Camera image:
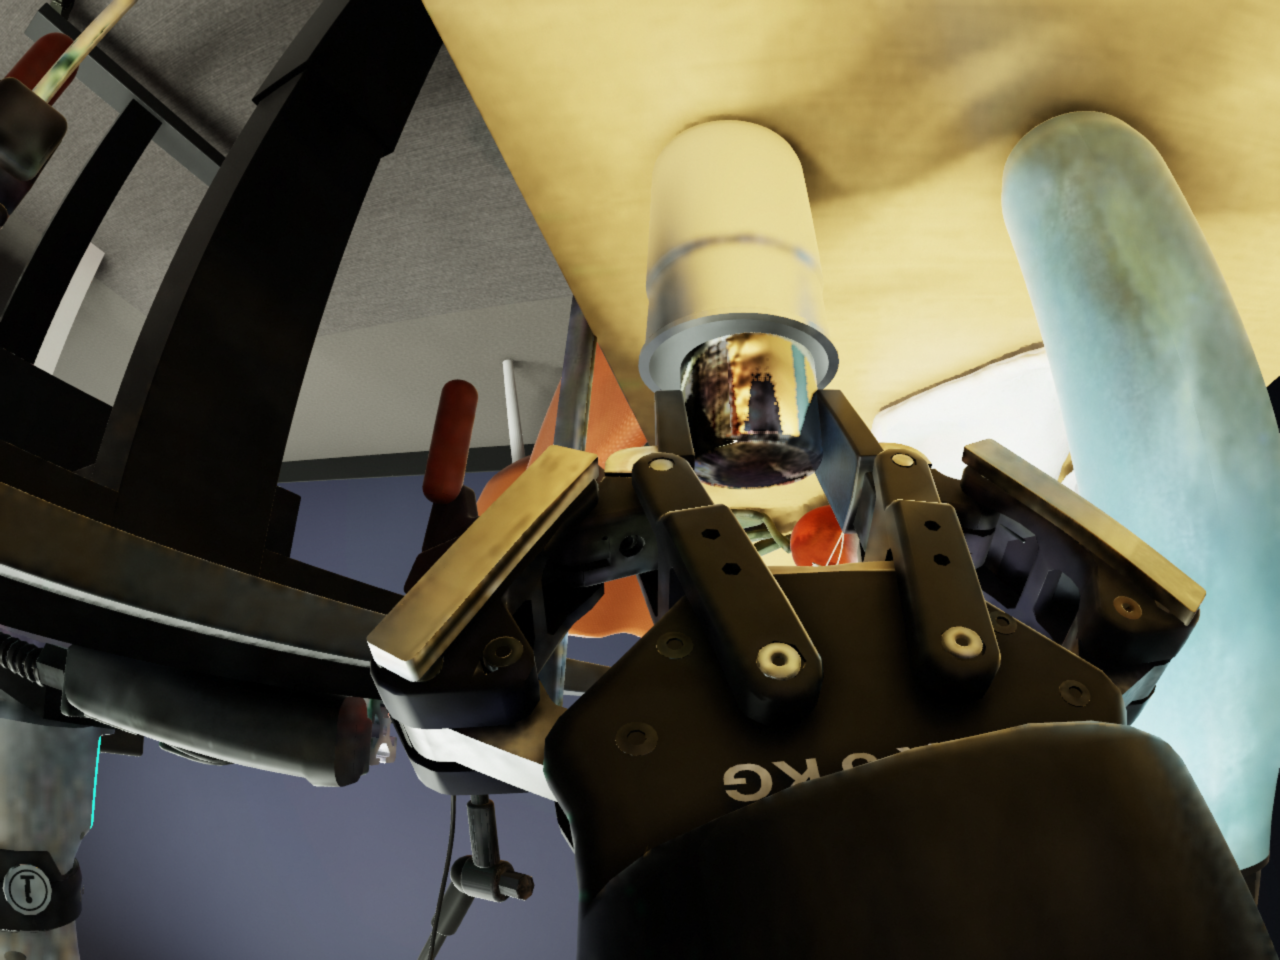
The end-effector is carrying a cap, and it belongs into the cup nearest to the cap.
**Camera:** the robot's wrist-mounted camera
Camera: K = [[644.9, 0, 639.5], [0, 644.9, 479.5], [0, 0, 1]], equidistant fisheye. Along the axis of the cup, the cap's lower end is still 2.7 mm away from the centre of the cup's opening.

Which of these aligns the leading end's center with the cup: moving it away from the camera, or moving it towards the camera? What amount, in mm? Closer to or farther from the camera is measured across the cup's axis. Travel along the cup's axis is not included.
Away, 4.8 mm
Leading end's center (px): [747, 366]
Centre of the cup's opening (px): [738, 367]
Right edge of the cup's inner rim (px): [828, 364]
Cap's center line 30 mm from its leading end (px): [752, 466]
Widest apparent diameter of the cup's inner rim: 178 px
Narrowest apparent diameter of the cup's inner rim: 90 px
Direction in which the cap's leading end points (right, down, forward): [0.02, -0.94, 0.34]
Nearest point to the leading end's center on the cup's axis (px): [739, 375]
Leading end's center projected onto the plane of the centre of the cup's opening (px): [746, 358]
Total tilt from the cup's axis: 1°
